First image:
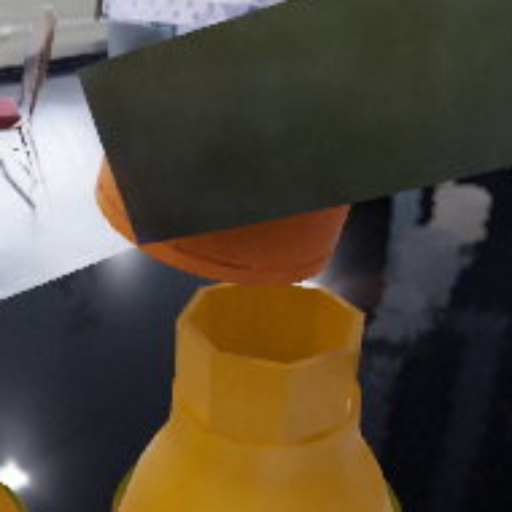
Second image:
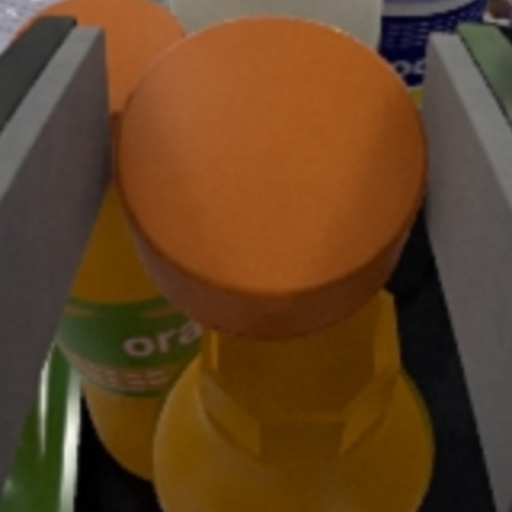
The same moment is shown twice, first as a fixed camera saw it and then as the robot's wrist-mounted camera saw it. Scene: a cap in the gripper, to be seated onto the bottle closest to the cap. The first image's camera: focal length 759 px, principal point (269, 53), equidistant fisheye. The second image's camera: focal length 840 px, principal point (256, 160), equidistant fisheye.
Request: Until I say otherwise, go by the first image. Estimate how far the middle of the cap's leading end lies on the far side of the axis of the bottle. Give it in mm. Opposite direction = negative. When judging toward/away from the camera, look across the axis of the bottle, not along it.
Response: -1.8
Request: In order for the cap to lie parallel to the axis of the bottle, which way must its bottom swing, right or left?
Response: right
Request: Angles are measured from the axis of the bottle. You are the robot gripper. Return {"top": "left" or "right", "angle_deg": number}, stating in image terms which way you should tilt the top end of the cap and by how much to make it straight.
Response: {"top": "left", "angle_deg": 14}
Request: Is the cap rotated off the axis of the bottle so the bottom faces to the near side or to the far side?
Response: far side
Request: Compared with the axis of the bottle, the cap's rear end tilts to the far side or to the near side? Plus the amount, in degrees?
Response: 3° to the near side
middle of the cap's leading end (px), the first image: (213, 219)
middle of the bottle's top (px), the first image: (272, 317)
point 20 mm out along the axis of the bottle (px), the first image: (281, 187)
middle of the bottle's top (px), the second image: (299, 332)
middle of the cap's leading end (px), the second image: (269, 209)
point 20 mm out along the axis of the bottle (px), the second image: (306, 244)
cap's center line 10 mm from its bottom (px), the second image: (270, 173)
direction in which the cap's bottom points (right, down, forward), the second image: [0.00, 0.44, 0.90]
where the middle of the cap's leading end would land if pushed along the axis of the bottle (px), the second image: (268, 279)
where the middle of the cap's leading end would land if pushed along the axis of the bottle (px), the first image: (209, 320)
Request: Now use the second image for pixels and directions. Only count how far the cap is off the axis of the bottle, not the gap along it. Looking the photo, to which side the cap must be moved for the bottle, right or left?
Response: Right
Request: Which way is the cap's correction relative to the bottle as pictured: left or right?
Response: Right
